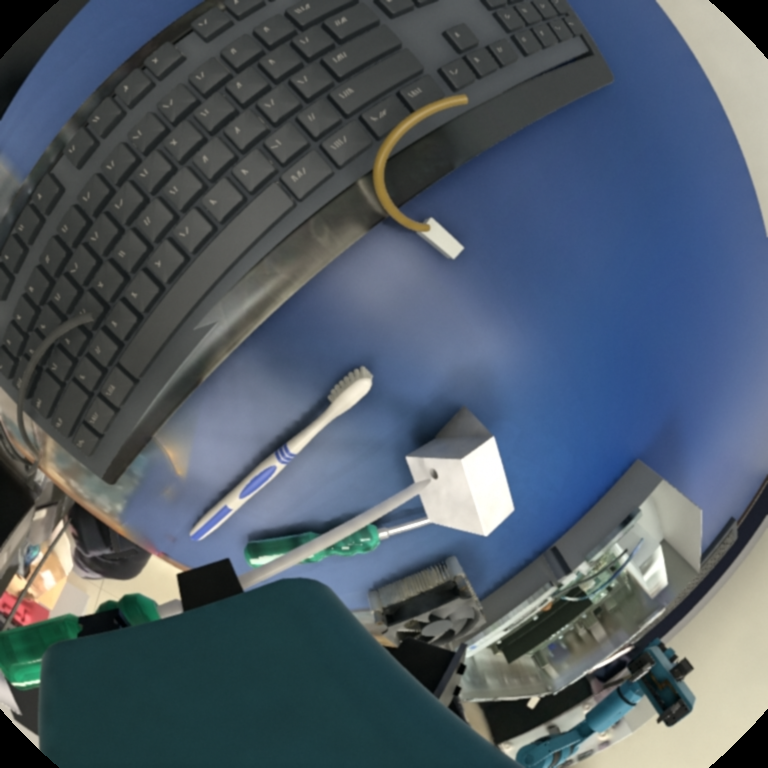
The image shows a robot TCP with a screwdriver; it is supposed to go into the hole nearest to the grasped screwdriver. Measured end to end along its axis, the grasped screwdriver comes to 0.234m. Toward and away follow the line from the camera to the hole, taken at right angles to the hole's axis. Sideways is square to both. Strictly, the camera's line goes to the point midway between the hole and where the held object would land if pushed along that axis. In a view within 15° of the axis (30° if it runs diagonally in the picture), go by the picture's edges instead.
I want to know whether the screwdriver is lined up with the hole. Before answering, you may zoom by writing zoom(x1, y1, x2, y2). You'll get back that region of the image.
zoom(370, 420, 470, 520)
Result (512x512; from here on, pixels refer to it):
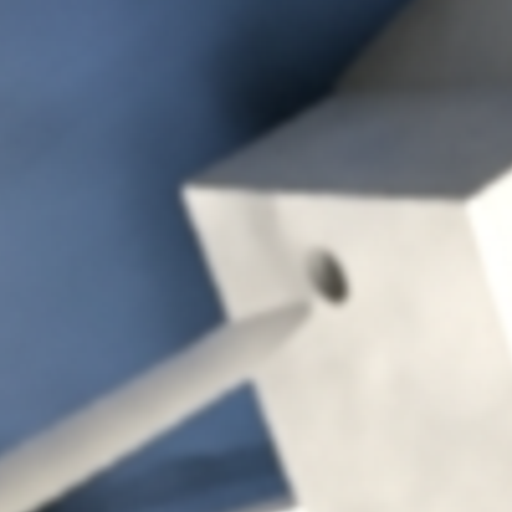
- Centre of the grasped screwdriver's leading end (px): (307, 307)
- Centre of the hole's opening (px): (326, 275)
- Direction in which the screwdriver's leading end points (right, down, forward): [0.74, -0.24, 0.63]
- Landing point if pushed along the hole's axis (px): (315, 302)
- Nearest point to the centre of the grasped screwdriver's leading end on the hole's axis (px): (319, 280)
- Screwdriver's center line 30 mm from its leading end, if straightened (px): (99, 442)

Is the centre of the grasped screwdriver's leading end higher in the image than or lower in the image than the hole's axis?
Lower

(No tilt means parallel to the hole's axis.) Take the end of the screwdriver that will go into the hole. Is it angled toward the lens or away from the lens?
Away from the lens

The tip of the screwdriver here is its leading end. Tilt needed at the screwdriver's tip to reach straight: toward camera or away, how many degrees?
Toward, 7°

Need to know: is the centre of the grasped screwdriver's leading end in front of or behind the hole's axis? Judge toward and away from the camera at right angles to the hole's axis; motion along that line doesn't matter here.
Behind

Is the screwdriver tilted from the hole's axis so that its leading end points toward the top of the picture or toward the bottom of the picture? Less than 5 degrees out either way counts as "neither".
neither
